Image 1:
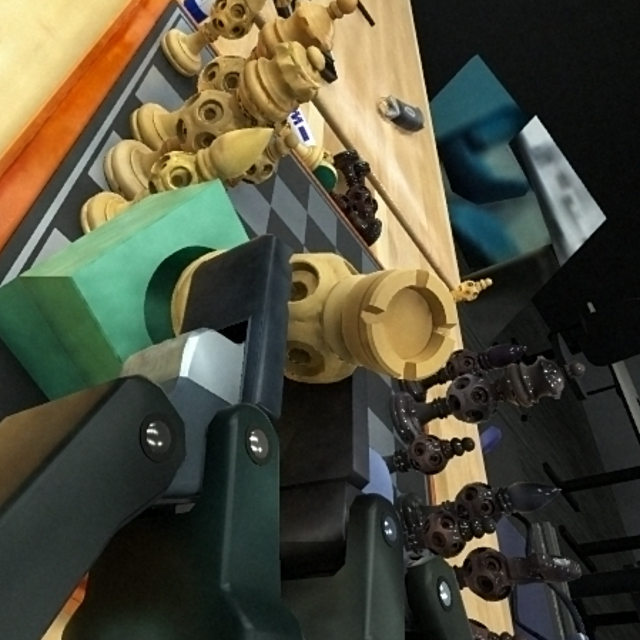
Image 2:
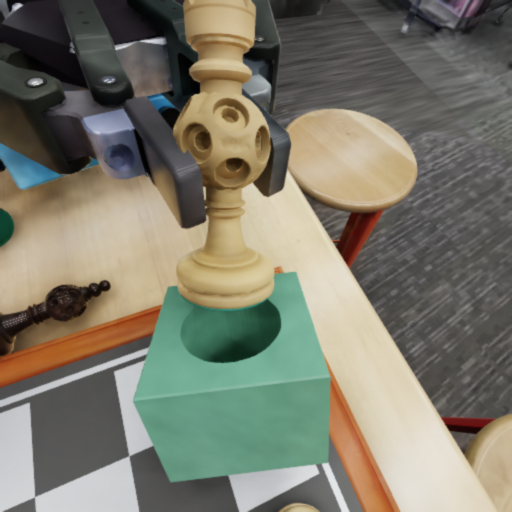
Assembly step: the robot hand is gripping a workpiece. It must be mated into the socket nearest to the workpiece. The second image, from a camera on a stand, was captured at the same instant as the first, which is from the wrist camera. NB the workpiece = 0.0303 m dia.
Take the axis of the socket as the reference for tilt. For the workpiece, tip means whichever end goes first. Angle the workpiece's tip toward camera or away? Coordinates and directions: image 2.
away
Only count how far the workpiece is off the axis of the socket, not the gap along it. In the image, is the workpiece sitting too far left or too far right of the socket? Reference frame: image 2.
Right
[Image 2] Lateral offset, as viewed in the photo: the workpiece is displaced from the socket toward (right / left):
Right
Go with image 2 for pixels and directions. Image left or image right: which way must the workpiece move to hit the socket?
Image left
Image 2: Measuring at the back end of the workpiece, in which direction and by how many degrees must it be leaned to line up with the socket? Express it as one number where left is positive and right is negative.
+8°
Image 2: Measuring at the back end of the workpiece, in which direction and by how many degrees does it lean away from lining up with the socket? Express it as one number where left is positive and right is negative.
-8°
